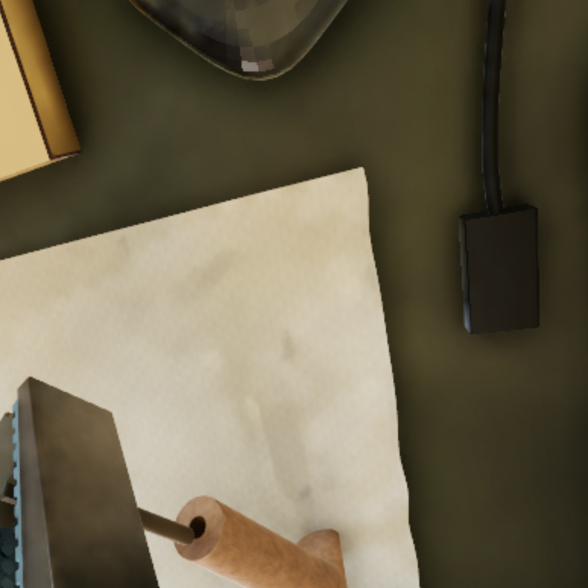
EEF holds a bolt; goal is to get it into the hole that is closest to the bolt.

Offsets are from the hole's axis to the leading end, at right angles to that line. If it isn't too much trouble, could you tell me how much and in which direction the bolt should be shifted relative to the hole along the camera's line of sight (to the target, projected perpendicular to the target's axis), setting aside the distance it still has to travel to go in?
0.8 mm away from the camera
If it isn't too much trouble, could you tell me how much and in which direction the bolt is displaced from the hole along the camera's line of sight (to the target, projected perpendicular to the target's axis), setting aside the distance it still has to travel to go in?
0.8 mm toward the camera
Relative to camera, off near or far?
Near
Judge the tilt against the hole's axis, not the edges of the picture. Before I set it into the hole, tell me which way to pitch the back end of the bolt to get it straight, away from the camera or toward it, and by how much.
Toward the camera by 2.1°
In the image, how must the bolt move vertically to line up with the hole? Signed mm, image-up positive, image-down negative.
+3.2 mm
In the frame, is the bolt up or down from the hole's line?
It's down from the line in the frame.
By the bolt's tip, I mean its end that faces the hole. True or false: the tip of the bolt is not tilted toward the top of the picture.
False
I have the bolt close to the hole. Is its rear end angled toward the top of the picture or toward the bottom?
Bottom
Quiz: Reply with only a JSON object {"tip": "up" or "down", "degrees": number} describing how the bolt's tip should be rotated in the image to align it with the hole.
{"tip": "down", "degrees": 4.5}
